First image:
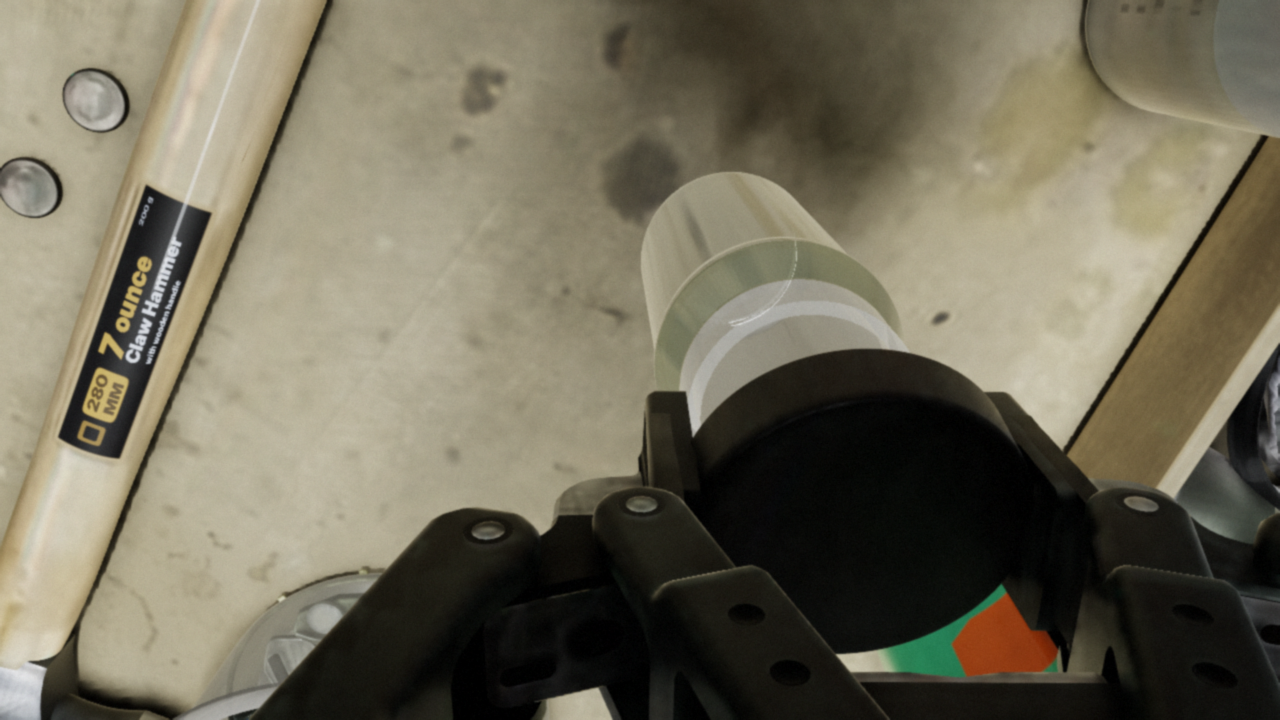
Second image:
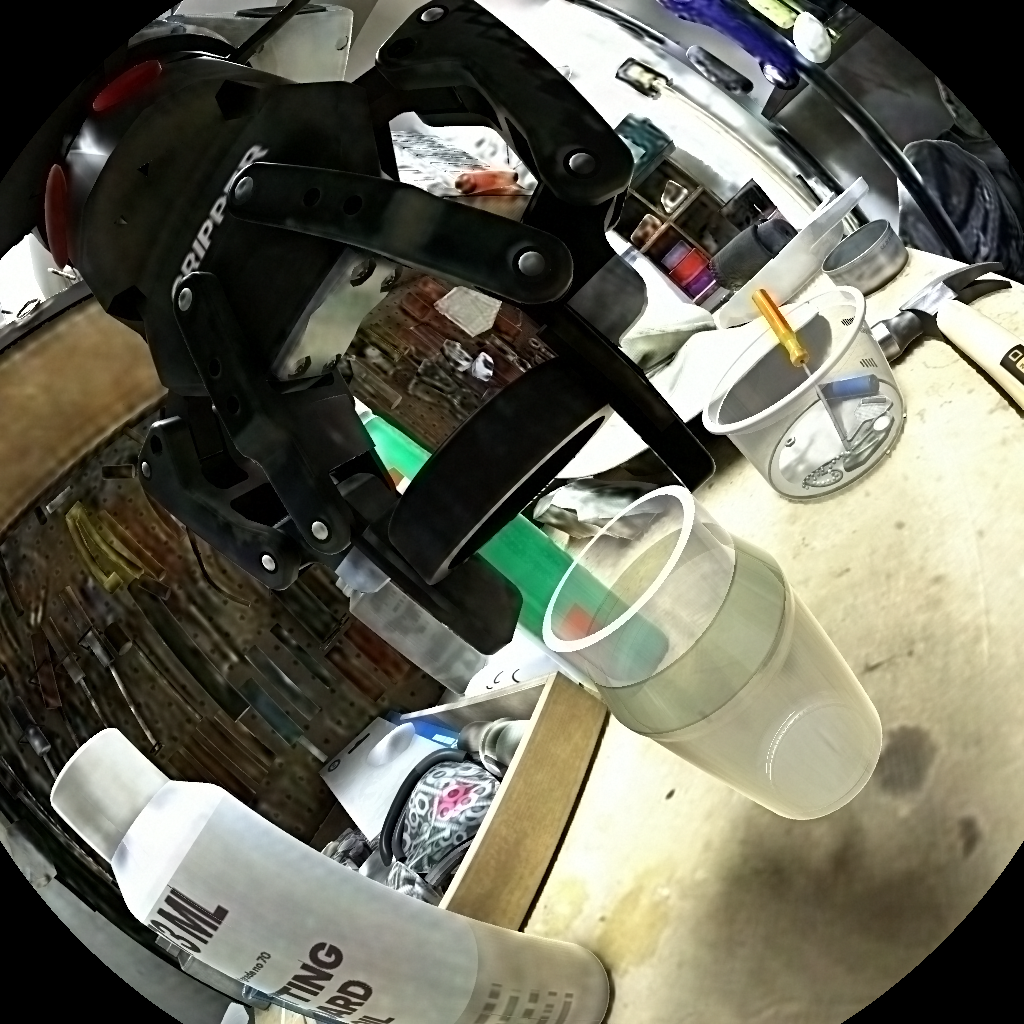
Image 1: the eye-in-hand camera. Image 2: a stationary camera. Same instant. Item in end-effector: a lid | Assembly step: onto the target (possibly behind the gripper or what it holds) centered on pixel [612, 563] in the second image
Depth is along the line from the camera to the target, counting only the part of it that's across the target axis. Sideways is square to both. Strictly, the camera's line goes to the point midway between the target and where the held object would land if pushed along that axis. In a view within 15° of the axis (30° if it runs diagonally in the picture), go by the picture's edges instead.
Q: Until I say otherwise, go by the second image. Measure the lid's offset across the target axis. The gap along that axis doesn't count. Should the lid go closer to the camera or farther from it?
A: Closer

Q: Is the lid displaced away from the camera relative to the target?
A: Yes

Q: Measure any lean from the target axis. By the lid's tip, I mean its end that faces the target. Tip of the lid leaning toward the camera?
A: Yes

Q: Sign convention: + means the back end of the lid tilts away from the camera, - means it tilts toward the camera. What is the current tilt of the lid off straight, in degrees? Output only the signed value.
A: +12

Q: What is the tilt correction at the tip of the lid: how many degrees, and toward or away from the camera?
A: 12° away from the camera

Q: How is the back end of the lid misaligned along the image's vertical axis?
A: Tilted up

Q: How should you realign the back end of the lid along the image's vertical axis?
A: Tilt it down
